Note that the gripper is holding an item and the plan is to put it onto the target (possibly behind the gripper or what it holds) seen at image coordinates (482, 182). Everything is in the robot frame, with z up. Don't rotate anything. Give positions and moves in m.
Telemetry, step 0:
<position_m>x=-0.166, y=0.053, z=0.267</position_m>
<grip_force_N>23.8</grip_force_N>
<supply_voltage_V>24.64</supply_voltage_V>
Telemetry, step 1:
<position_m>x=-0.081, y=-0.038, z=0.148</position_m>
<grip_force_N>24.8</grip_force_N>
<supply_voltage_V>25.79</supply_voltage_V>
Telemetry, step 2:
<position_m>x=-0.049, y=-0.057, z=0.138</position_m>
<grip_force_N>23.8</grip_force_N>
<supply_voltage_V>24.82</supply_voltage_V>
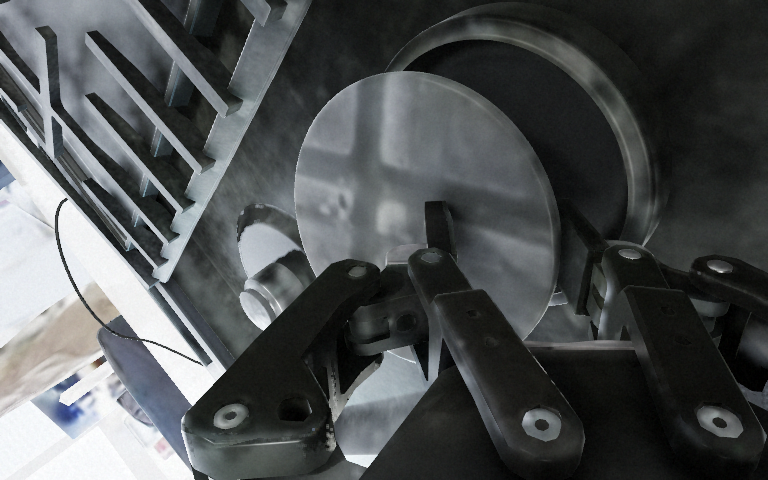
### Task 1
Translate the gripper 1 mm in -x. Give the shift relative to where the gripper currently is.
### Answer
x=-0.001, y=0.000, z=0.000
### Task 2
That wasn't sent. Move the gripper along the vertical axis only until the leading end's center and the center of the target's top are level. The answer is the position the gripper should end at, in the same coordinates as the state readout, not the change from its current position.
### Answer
x=-0.049, y=-0.057, z=0.103
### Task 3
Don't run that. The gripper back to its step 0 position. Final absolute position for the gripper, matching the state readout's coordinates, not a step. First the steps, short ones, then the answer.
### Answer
Now at x=-0.049, y=-0.057, z=0.138
Move by x=-0.117, y=0.110, z=0.129
x: -0.049 - 0.117 = -0.166
y: -0.057 + 0.110 = 0.053
z: 0.138 + 0.129 = 0.267
=> x=-0.166, y=0.053, z=0.267
